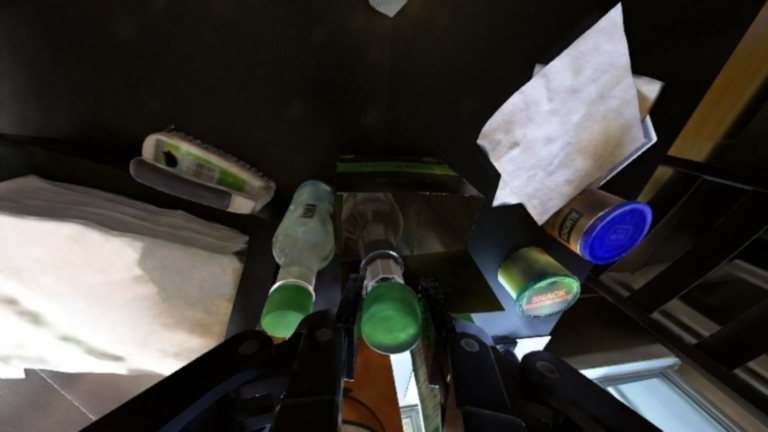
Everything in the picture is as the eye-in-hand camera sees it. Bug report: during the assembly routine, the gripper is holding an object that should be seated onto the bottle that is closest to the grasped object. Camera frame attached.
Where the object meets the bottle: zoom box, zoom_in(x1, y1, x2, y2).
zoom_in(340, 220, 460, 340)
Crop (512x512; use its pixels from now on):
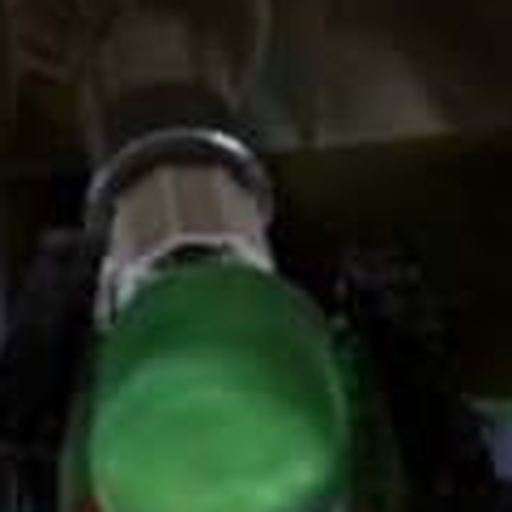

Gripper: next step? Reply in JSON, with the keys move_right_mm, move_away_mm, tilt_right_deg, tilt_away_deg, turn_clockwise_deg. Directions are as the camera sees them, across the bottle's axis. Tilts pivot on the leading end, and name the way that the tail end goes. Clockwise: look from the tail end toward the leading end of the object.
{"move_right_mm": -1.1, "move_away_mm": 4.7, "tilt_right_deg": 8, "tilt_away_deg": 13, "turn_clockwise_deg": 0}

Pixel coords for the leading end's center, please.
[220, 360]

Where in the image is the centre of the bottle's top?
[196, 293]

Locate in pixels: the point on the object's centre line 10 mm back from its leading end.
[220, 427]

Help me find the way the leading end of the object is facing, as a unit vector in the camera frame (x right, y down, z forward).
[0.03, -0.30, 0.95]

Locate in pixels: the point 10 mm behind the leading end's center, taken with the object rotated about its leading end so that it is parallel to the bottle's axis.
[238, 440]
